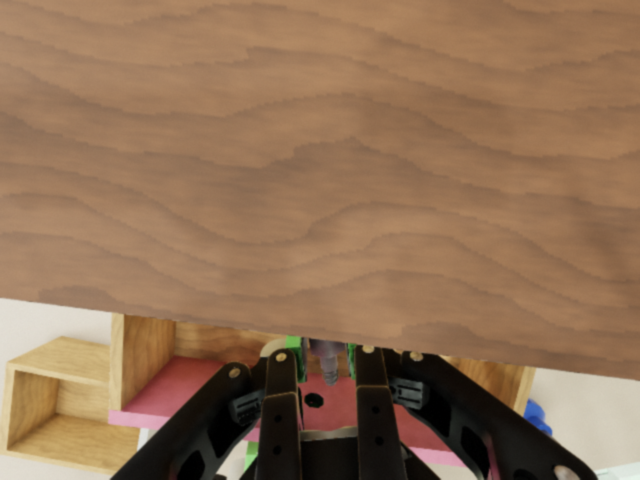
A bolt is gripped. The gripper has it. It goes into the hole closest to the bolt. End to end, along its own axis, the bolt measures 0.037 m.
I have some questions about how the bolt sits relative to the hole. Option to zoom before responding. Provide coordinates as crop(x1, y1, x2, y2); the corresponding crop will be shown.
crop(280, 330, 380, 430)
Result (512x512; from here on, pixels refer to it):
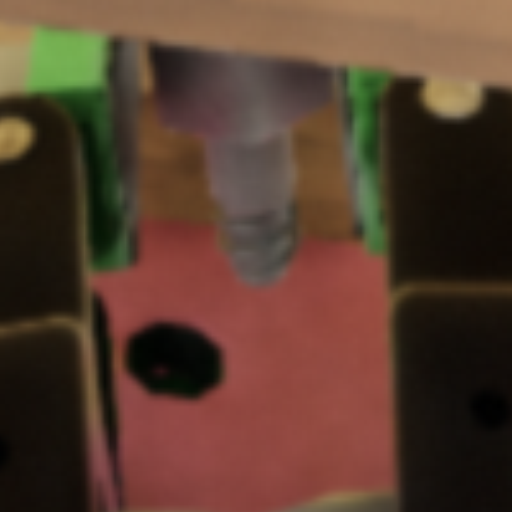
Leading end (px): [262, 273]
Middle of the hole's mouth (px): [175, 353]
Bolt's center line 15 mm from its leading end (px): [249, 155]
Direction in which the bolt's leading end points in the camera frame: [0.11, 0.98, 0.16]
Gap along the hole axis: 0.9 cm
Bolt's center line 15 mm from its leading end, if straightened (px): [281, 154]
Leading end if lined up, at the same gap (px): [185, 282]
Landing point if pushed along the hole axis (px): [251, 342]
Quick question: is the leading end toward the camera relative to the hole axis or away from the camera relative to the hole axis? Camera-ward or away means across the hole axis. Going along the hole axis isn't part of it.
Away
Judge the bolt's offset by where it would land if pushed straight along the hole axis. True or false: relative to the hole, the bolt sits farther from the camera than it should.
True
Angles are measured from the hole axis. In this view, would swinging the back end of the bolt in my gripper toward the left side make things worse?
Yes
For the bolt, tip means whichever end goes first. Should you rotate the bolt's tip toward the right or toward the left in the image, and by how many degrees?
Toward the left, 13.8°
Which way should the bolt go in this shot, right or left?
It should go left.
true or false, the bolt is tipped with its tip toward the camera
false
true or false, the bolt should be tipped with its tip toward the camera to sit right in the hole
true
